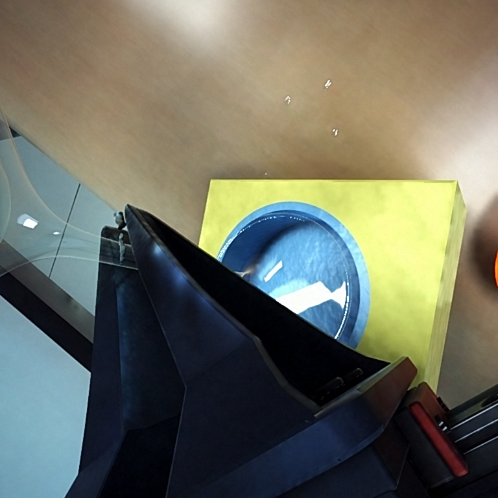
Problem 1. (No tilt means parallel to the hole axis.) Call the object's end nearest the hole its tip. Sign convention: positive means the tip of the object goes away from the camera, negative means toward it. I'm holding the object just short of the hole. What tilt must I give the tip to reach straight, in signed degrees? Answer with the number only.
-3
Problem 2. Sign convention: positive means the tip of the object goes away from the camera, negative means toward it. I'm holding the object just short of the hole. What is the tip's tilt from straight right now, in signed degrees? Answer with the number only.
3
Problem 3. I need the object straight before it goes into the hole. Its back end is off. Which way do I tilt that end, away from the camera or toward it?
Away from the camera.
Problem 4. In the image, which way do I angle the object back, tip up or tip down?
Tip up
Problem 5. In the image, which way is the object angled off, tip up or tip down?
Tip down
